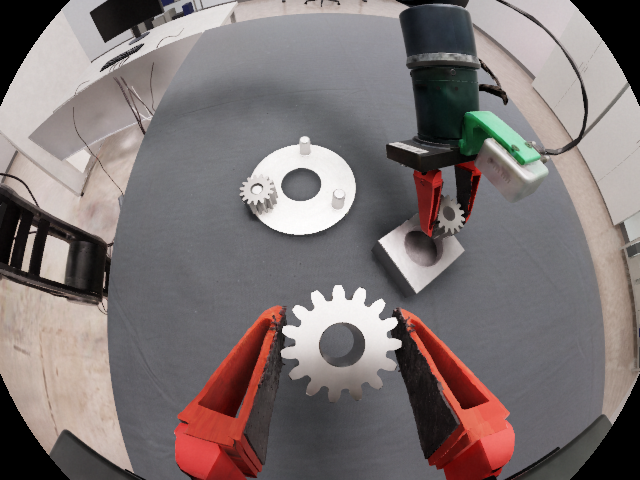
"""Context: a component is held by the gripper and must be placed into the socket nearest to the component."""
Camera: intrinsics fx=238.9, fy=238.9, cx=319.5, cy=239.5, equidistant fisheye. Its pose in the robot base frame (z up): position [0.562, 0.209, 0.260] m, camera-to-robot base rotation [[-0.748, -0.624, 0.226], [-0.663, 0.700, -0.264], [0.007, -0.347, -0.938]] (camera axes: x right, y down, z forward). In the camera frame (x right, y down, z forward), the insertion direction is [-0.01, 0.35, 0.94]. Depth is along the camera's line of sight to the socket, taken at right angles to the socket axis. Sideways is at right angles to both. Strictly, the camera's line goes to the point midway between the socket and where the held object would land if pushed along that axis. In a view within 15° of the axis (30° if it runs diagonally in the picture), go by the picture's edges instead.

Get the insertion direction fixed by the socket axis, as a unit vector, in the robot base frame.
[0.00, 0.00, -1.00]
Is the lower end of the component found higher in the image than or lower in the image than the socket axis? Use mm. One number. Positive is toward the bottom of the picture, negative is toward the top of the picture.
-10.3
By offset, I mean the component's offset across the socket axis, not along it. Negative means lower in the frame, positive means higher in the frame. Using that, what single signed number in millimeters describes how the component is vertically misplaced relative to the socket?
+10.3 mm
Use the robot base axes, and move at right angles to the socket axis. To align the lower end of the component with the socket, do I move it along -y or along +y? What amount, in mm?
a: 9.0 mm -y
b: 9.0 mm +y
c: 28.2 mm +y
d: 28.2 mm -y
c
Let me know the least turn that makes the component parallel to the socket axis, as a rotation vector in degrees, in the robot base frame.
[2, 7, 0]
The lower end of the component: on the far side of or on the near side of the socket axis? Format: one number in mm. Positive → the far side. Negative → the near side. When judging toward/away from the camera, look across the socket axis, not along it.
26.6
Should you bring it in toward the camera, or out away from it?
In toward the camera
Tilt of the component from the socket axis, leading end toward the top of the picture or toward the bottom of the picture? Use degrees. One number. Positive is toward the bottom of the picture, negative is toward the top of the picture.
-7
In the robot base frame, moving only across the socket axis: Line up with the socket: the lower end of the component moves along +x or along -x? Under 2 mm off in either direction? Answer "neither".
-x
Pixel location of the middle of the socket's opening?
(424, 245)
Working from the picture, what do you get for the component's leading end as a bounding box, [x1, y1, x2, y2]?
[420, 203, 452, 240]
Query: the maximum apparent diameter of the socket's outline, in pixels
43 px
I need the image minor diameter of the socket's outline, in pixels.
37 px
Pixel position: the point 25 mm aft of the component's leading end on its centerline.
(448, 213)
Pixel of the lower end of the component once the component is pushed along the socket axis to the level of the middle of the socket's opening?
(433, 225)
